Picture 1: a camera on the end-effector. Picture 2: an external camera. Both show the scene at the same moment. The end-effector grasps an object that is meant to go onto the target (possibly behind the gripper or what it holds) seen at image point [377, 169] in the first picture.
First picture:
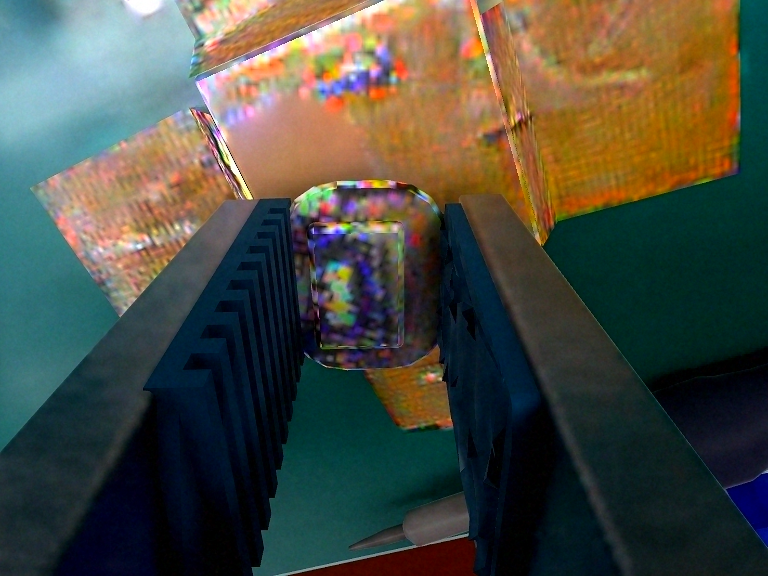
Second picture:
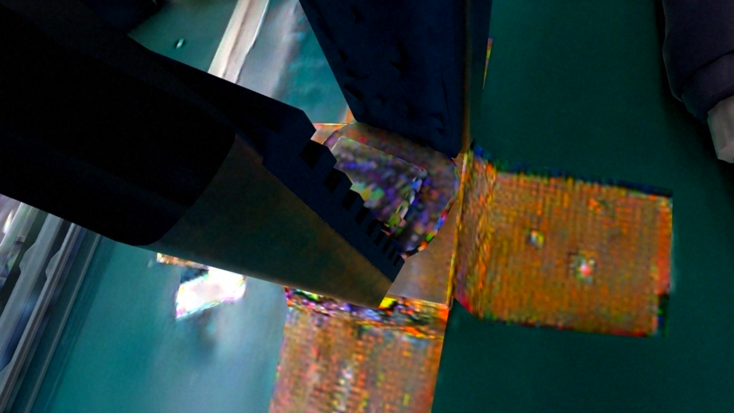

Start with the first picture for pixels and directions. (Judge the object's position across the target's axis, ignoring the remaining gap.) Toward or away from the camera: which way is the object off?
Away from the camera
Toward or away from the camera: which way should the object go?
Toward the camera
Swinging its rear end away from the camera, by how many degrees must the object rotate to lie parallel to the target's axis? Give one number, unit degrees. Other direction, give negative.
2
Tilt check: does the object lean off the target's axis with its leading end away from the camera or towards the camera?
away
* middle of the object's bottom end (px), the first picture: (366, 280)
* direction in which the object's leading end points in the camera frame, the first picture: [-0.01, -0.44, 0.90]
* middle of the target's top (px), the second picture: (364, 200)
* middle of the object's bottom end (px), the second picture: (374, 185)
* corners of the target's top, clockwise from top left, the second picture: (302, 120), (473, 123), (451, 312), (259, 275)
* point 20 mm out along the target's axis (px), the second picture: (337, 166)
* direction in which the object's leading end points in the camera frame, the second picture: [0.27, 0.38, 0.89]
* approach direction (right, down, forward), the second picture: [0.27, 0.32, 0.91]
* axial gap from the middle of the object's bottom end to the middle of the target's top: 21.9 mm
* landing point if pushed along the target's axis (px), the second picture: (397, 219)
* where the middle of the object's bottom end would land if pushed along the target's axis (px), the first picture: (375, 224)
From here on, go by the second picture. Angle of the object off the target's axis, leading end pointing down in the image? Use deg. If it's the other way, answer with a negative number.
3
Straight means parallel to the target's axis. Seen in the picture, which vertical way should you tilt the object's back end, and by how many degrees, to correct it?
Down, 3°
